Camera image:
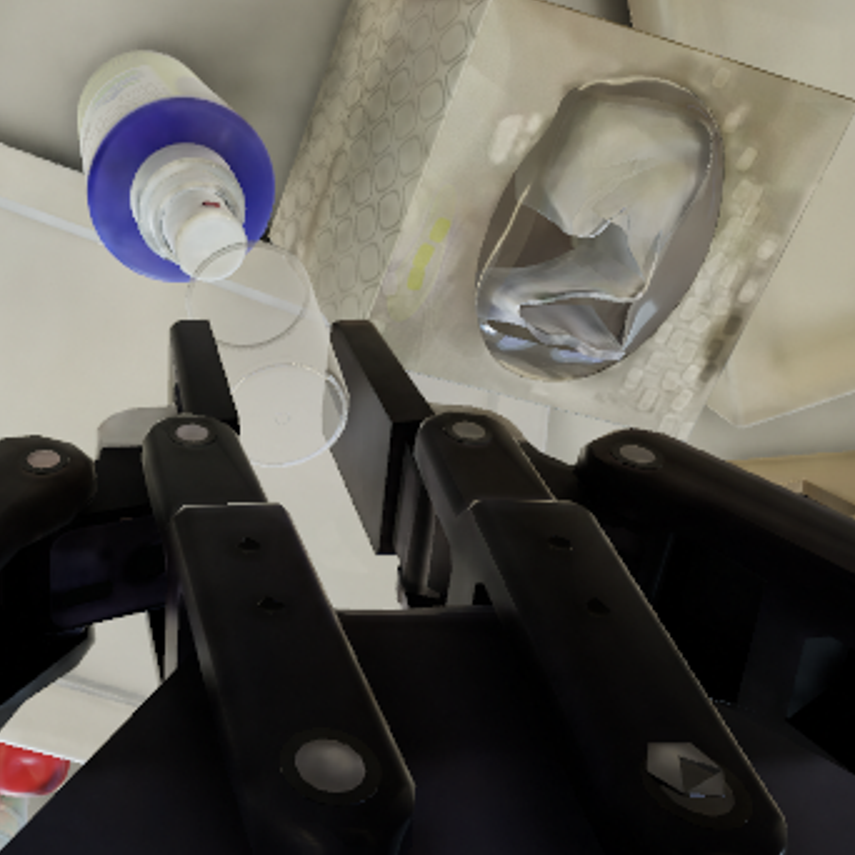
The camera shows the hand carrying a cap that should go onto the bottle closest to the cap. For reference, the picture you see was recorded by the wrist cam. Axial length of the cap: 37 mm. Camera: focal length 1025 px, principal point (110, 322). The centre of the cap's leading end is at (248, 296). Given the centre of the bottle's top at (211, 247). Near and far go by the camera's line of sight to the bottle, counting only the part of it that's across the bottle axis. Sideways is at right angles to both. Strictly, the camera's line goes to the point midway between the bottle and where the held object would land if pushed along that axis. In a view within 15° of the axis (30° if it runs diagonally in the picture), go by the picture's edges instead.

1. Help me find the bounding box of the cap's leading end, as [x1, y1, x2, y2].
[185, 241, 310, 348]
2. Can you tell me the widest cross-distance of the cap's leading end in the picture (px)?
126
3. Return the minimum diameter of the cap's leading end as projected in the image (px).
106
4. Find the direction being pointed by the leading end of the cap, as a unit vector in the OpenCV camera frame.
[-0.03, -0.53, 0.85]
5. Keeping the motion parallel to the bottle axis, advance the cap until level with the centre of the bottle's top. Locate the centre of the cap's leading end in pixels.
(217, 243)
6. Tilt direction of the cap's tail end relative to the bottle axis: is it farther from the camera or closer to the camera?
farther
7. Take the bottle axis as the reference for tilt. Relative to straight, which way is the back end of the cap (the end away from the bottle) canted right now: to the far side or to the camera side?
Far side
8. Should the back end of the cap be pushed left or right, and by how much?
Right, 7°
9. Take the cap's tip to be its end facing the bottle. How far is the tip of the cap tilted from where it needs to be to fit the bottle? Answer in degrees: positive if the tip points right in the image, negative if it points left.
+7°
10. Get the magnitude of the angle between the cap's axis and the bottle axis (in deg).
12
